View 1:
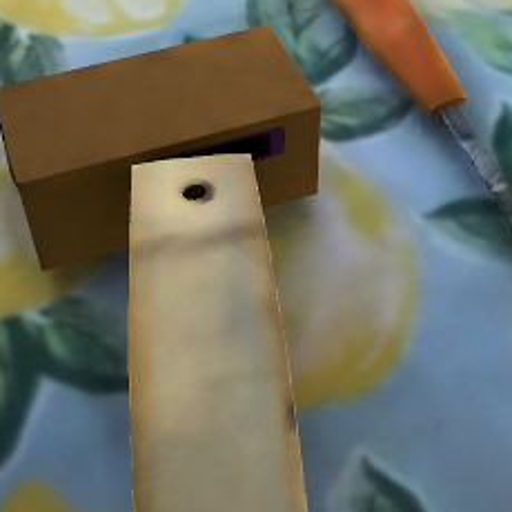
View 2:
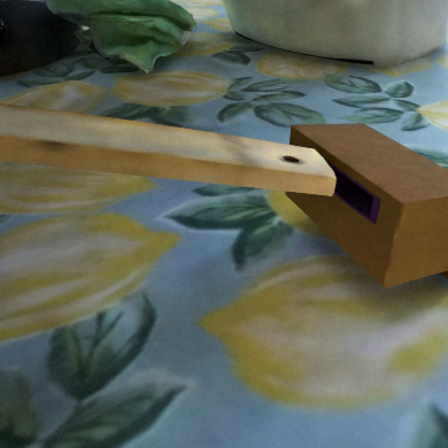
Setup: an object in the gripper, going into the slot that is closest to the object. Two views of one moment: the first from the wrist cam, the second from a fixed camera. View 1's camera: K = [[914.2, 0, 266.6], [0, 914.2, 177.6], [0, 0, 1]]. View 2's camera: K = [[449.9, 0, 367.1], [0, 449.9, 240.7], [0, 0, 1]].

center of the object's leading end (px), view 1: (190, 166)
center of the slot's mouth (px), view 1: (214, 159)
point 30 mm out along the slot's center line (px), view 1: (260, 252)
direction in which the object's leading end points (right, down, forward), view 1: [-0.12, -0.60, 0.79]
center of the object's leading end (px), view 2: (327, 172)
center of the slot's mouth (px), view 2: (347, 190)
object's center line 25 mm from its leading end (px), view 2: (249, 162)
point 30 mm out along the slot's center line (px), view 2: (259, 200)
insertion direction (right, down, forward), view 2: [0.81, -0.16, 0.56]
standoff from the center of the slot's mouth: 4.2 mm
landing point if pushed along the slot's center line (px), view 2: (338, 171)
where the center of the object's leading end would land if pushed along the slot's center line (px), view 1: (184, 154)

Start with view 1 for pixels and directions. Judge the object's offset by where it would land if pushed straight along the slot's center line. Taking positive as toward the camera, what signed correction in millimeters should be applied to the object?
-5.4 mm

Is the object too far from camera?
No

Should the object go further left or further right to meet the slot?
right

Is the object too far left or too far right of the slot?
left

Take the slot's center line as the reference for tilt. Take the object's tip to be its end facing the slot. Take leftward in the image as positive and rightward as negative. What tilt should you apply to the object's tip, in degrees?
11°

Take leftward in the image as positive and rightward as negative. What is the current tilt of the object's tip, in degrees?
-11°

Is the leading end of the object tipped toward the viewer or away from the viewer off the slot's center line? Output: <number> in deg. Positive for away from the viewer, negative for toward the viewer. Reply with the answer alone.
10

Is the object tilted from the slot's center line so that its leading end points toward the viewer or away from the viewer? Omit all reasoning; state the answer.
away

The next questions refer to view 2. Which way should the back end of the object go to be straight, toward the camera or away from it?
Toward the camera, by 9°.

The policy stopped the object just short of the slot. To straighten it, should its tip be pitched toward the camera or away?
Its tip should be pitched away from the camera.

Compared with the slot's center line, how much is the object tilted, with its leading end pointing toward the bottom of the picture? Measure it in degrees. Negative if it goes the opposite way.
12
